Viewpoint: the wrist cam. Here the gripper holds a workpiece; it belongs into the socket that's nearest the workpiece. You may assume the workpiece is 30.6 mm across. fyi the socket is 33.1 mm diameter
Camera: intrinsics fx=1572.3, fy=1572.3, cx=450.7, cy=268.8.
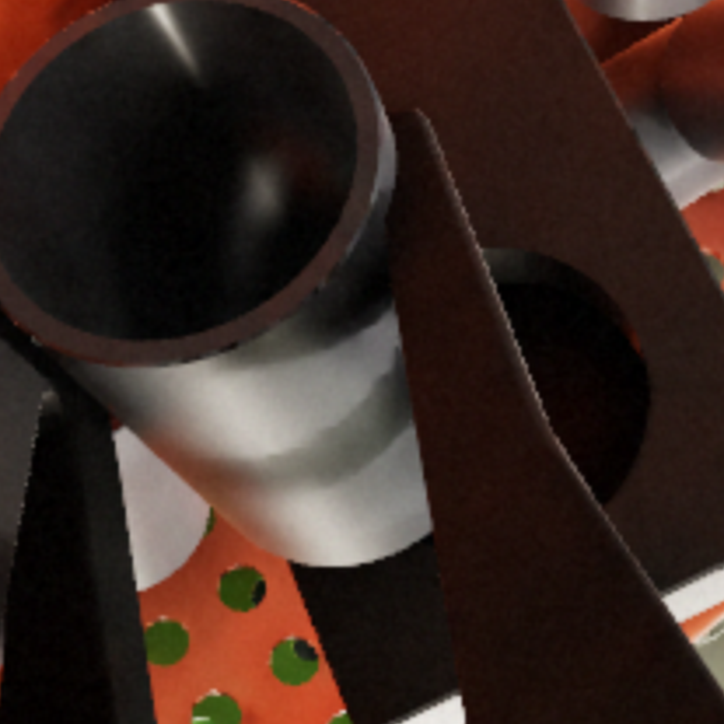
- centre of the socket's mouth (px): [489, 397]
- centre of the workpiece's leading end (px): [342, 418]
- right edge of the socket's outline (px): [649, 389]
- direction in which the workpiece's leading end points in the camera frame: [0.16, 0.41, 0.90]
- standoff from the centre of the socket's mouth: 5.9 mm
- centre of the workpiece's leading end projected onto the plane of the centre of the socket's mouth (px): [355, 431]
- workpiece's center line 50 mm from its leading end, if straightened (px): [174, 248]
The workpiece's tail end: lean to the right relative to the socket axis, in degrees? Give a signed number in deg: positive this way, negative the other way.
1
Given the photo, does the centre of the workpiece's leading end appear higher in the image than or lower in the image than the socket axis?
lower
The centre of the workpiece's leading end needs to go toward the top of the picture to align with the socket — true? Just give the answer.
yes
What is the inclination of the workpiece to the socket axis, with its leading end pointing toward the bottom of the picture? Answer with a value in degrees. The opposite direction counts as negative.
5
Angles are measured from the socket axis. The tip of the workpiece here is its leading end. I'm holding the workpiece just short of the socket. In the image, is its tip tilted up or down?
Down
